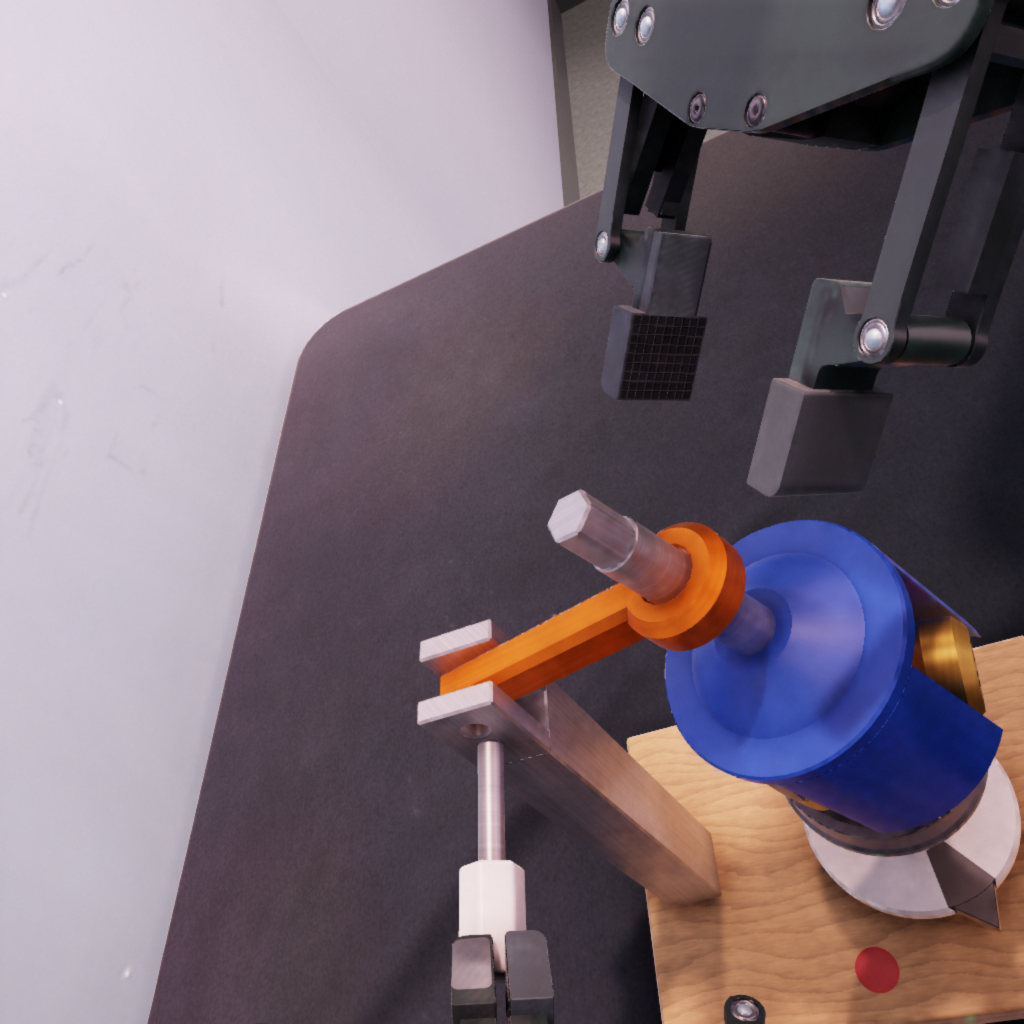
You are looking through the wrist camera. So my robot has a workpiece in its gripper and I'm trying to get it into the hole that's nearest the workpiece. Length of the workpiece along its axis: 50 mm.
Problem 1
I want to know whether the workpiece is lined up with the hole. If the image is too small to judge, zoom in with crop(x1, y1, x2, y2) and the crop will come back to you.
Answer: crop(400, 720, 580, 900)
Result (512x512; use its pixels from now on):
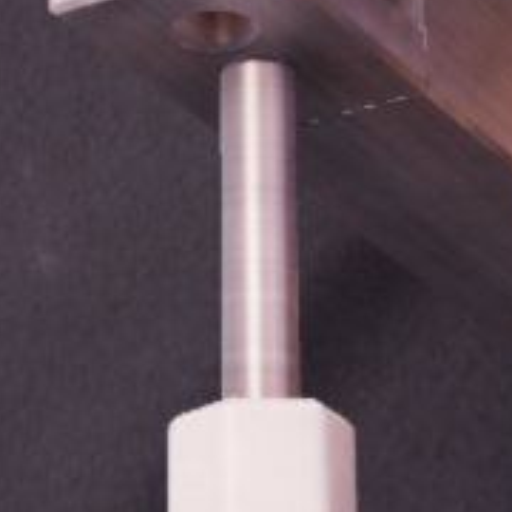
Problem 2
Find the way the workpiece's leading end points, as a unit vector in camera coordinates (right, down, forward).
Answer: [-0.03, -0.82, 0.58]
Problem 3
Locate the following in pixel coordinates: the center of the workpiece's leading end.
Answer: (257, 64)
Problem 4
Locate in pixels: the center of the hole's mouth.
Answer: (214, 29)
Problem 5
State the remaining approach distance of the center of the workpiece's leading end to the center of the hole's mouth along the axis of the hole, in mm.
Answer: 1.1 mm
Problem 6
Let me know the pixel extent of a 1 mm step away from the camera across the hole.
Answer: 5.5
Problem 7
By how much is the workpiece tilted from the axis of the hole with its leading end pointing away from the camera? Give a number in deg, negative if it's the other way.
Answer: -4
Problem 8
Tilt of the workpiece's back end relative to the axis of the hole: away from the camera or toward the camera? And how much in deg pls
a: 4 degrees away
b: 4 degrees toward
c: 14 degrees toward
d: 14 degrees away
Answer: a
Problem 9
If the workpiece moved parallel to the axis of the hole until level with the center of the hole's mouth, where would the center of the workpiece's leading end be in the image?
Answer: (257, 51)
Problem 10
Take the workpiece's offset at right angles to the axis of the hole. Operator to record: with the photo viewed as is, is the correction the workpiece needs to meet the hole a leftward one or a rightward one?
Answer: Leftward
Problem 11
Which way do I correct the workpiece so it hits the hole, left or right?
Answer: left
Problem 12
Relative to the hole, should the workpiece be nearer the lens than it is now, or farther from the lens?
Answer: Nearer
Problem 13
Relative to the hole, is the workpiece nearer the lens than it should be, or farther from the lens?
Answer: Farther
